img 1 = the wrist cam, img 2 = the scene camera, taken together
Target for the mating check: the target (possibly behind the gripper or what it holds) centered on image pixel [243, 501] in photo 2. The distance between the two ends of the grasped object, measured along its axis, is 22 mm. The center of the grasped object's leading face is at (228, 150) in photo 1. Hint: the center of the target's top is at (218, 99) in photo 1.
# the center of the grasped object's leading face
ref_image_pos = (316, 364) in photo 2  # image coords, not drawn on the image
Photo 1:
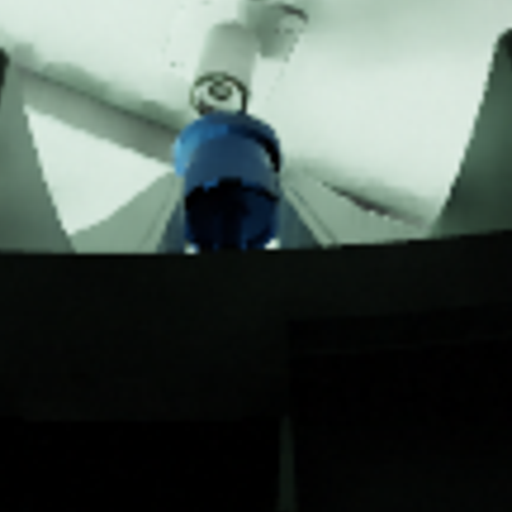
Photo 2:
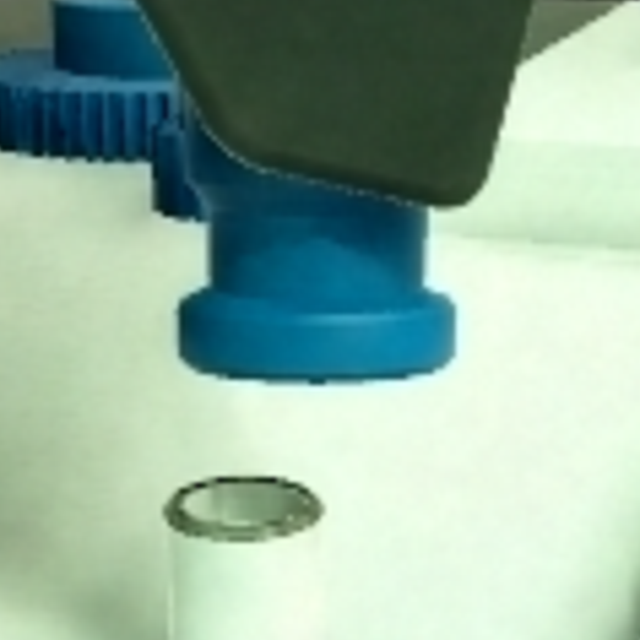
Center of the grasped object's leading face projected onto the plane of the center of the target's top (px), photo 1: (233, 123)
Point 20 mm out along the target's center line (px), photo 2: (233, 100)
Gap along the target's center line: 6.6 mm
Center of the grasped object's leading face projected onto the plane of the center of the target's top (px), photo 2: (317, 485)

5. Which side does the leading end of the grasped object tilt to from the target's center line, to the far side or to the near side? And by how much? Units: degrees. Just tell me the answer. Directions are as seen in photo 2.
8° to the near side

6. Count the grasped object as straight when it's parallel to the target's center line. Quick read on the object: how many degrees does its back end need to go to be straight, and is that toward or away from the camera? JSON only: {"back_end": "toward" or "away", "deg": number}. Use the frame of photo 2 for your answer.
{"back_end": "toward", "deg": 8}
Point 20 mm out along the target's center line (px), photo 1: (198, 185)
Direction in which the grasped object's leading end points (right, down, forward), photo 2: [-0.01, 0.94, 0.35]

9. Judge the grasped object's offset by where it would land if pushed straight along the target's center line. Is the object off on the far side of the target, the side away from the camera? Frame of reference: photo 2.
Yes

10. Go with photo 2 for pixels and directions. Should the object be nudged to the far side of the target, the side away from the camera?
No

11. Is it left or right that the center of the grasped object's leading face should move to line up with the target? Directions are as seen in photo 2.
Left
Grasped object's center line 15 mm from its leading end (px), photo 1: (230, 220)

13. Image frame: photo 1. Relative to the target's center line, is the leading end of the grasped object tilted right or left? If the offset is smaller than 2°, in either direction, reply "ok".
Left

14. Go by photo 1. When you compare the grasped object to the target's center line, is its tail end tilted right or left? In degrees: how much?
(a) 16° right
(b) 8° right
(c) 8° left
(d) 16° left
b

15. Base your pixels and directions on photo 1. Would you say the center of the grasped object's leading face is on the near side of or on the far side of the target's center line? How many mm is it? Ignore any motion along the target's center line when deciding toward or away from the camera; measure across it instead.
3.5 mm to the far side

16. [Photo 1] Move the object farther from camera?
No
